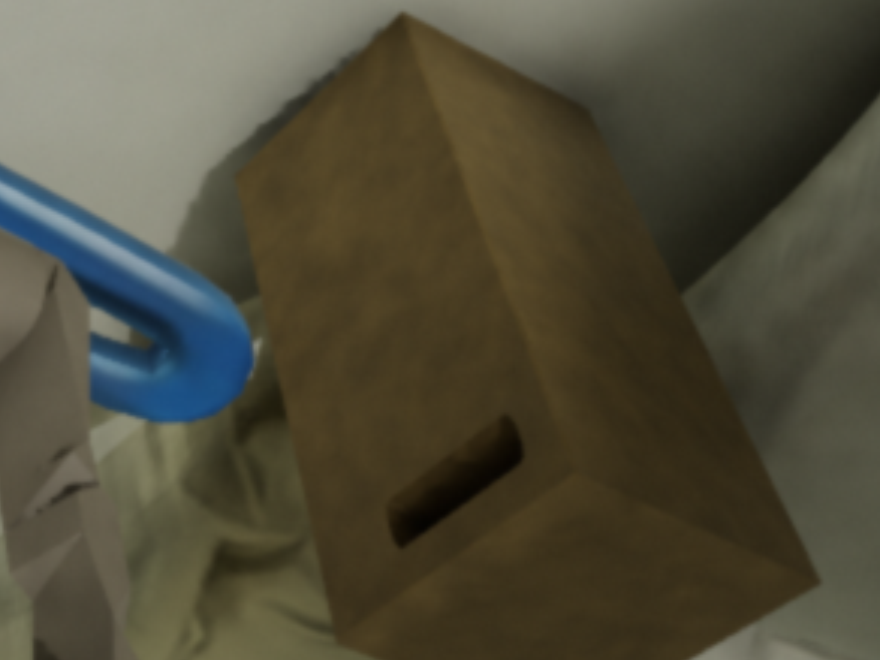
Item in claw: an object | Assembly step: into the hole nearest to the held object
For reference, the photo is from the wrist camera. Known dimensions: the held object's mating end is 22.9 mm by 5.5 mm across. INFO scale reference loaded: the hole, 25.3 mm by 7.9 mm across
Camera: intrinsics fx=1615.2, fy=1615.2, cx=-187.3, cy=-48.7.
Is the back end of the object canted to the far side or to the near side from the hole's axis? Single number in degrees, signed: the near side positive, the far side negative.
-2
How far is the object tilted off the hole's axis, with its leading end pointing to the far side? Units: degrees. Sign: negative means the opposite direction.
-2
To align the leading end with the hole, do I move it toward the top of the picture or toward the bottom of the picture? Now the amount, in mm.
down, 0.3 mm
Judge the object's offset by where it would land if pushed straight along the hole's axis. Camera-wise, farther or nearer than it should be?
Farther
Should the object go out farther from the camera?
No
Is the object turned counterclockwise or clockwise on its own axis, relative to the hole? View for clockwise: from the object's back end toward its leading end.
counterclockwise
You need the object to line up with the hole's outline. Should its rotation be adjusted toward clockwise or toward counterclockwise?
It should be adjusted toward clockwise.
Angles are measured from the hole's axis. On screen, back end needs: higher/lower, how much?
Lower, 4°
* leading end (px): (237,386)
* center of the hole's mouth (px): (452,482)
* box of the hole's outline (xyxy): [383, 409, 527, 552]
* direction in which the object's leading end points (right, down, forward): [0.85, 0.47, 0.21]
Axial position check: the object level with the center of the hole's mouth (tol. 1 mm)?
no
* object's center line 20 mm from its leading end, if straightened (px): (112,331)
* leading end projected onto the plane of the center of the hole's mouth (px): (438,474)
